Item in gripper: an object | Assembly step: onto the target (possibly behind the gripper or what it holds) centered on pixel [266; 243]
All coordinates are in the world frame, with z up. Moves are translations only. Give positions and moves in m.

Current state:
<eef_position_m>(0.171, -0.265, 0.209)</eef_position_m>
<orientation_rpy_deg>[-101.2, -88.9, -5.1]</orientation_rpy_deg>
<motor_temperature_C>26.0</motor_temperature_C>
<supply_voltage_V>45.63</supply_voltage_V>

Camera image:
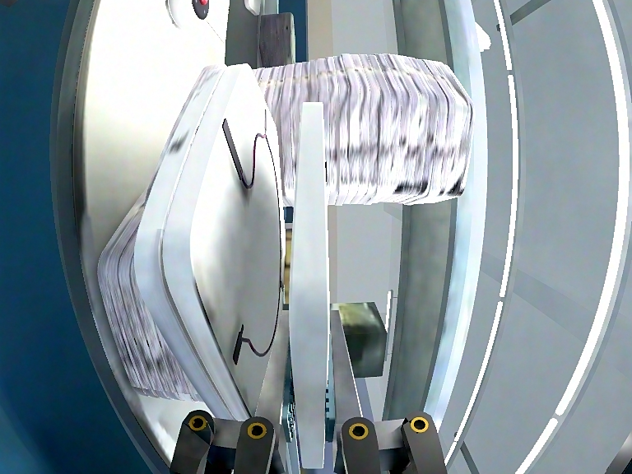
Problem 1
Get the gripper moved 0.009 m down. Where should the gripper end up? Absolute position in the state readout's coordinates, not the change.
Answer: (0.171, -0.265, 0.200)
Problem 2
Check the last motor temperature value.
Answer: 26.0 C
